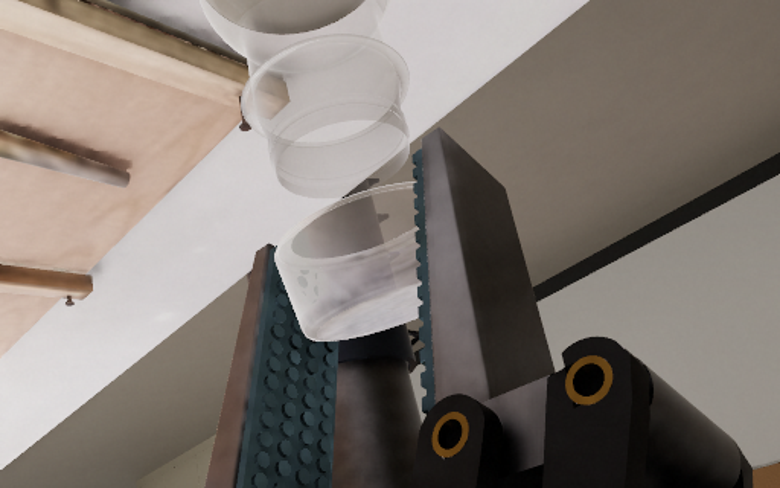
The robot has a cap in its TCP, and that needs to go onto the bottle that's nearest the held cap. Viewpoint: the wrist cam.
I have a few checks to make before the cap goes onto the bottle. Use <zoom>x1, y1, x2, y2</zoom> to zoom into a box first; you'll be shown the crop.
<zoom>210, 50, 510, 350</zoom>
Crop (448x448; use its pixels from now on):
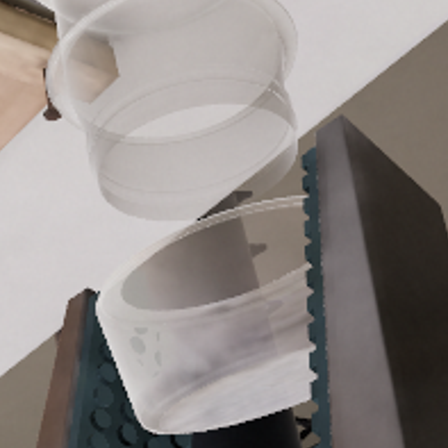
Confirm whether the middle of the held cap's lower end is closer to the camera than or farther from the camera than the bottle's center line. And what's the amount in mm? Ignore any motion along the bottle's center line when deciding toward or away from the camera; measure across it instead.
0 mm
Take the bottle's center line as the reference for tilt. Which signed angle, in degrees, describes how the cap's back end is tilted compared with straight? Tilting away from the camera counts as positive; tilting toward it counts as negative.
+7°
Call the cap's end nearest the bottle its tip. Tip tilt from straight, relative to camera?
7° toward the camera.
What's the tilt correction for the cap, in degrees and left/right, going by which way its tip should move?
5° right
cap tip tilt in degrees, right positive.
-5
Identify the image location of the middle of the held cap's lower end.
(230, 262)
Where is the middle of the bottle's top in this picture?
(195, 151)
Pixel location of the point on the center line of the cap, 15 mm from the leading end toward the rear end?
(263, 354)
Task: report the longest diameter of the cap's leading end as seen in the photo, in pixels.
285
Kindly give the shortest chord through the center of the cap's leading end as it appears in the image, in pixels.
94
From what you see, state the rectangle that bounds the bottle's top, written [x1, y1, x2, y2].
[91, 84, 297, 208]
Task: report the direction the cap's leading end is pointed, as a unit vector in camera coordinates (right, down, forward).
[-0.32, -0.90, 0.29]
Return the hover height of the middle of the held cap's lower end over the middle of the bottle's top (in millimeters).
21
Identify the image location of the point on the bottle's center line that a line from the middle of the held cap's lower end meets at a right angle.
(224, 265)
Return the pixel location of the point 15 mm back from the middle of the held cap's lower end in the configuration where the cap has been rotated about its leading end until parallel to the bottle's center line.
(254, 353)
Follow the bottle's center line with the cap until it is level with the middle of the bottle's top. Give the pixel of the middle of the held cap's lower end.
(201, 148)
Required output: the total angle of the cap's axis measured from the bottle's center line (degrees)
9
